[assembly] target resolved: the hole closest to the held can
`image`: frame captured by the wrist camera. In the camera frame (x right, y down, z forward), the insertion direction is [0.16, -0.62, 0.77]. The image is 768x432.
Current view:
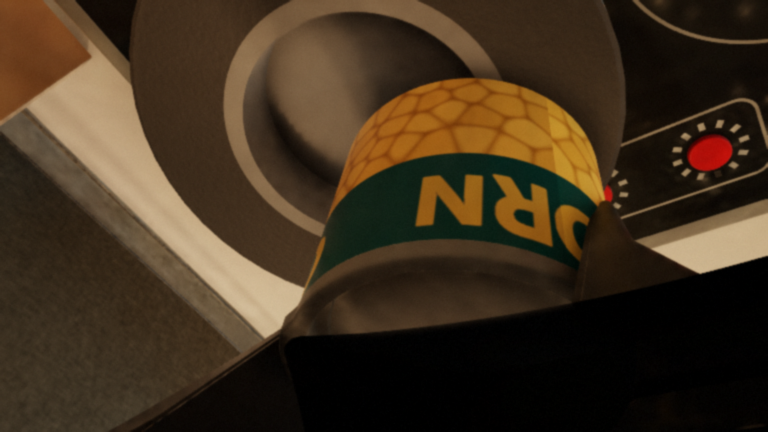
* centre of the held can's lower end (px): (467, 190)
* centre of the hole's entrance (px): (364, 139)
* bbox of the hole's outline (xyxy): [242, 11, 492, 236]
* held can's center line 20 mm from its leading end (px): (464, 243)
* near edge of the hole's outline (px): (382, 14)
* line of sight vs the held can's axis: 38 degrees
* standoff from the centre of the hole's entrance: 4 mm

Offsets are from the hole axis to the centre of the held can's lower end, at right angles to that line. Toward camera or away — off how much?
7 mm away from the camera.

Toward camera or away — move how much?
7 mm toward the camera.

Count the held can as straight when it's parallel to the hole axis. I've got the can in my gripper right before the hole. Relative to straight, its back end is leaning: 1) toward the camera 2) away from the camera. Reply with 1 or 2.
2

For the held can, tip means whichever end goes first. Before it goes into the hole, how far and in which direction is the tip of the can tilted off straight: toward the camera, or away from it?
3° toward the camera

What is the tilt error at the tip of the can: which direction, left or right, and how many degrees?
Left, 2°

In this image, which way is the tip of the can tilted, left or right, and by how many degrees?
Left, 2 degrees
